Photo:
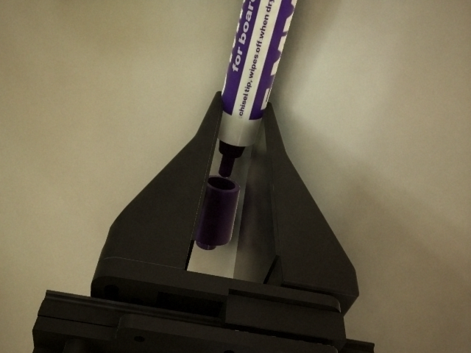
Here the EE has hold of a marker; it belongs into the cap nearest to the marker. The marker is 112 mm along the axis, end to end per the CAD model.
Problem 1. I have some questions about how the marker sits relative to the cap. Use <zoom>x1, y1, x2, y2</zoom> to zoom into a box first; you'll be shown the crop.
<zoom>160, 110, 260, 210</zoom>
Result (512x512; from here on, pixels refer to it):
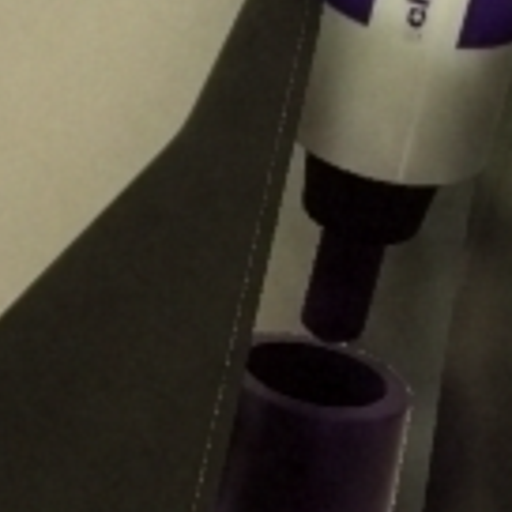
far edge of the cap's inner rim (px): [321, 346]
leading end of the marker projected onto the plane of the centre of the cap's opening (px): [323, 358]
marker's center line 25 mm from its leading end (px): [401, 58]
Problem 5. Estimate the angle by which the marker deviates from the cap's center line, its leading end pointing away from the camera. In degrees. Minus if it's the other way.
10
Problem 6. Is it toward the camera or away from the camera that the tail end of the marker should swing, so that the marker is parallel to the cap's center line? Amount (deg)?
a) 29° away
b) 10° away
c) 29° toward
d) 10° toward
b
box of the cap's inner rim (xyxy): [243, 341, 386, 407]
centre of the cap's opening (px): [315, 373]
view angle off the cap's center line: 67°
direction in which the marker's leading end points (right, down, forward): [-0.23, 0.82, 0.52]
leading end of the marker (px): [326, 344]
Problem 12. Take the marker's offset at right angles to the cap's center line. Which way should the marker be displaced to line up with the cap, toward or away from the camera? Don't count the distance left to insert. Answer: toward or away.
toward
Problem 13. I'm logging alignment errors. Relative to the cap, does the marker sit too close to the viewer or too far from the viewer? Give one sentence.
It sits too far from the viewer.
